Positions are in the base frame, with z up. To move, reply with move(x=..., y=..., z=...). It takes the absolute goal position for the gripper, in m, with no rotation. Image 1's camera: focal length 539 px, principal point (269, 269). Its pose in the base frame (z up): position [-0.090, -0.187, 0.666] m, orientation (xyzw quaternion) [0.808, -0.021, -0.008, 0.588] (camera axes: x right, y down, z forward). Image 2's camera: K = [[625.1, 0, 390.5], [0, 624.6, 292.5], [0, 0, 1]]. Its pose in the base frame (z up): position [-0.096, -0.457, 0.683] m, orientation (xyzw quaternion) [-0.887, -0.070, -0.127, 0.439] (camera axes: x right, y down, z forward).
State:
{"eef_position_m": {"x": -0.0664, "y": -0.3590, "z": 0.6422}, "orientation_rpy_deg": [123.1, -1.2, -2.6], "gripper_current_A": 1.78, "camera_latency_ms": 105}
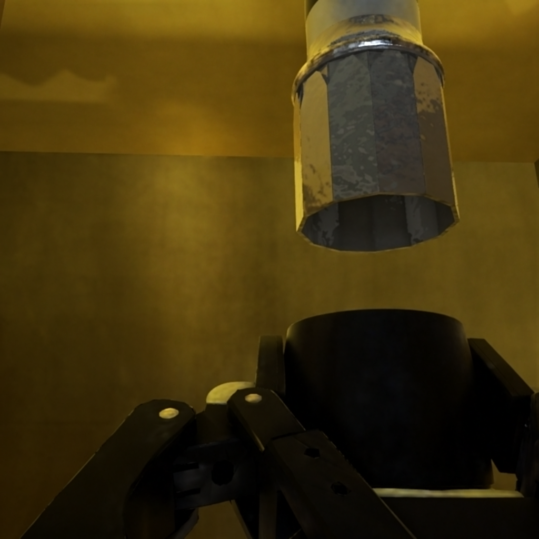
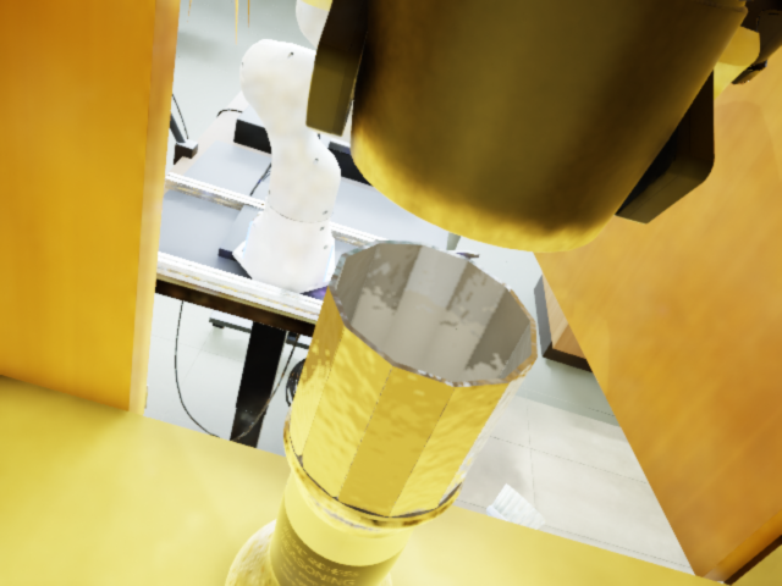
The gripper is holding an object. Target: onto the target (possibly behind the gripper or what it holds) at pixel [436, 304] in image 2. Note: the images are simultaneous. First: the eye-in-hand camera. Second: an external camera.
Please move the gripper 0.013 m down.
move(x=-0.0664, y=-0.3590, z=0.6292)
